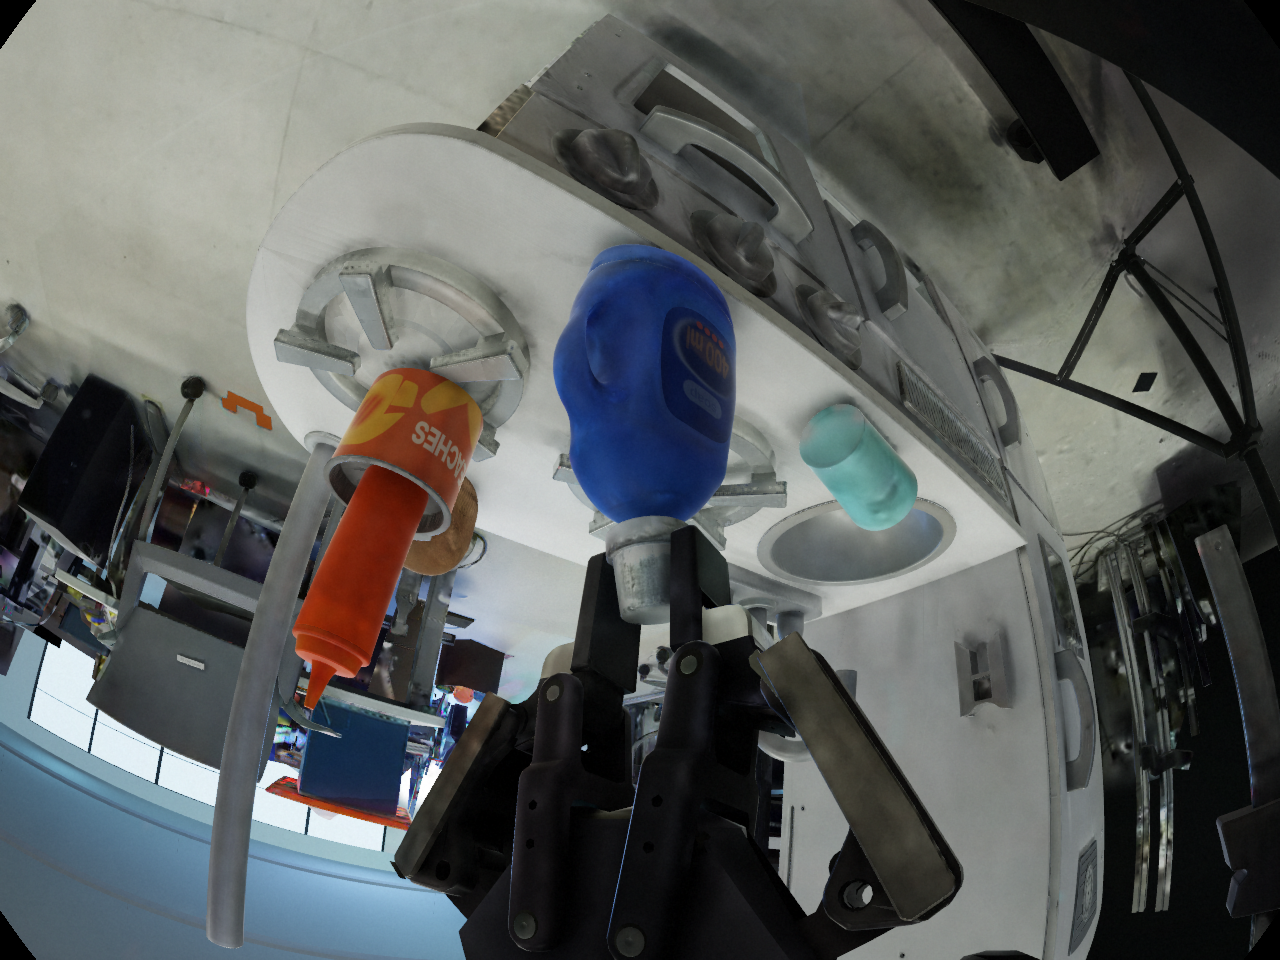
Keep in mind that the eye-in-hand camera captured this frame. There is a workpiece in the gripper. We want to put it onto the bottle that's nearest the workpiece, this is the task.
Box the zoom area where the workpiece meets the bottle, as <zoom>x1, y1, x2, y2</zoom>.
<zoom>540, 450, 750, 660</zoom>
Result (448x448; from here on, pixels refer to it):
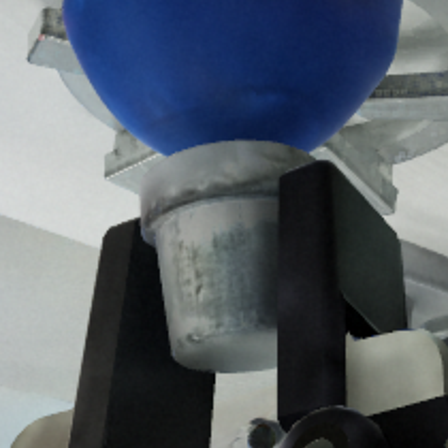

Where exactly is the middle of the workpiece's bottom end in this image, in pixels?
[232, 182]

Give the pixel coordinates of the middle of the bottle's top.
[203, 147]

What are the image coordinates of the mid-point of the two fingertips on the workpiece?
[250, 234]

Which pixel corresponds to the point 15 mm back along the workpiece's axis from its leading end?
[240, 285]

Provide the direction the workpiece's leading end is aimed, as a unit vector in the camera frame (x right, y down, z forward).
[-0.07, -0.85, 0.53]

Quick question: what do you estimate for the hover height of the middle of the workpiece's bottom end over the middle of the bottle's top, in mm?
7.0

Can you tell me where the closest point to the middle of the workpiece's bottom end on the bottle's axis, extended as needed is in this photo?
[198, 191]

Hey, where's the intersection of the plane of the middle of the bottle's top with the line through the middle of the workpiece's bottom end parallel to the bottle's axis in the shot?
[235, 137]

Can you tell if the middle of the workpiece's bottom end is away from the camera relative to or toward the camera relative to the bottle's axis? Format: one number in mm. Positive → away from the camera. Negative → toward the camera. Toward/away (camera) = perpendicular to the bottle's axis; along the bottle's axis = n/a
-3.8

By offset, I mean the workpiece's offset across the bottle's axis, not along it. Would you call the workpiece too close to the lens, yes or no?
Yes

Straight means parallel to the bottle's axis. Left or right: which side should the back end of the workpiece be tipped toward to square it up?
Left

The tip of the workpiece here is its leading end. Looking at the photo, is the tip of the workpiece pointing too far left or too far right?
It's pointing too far left.

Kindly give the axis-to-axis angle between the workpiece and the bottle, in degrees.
8.7
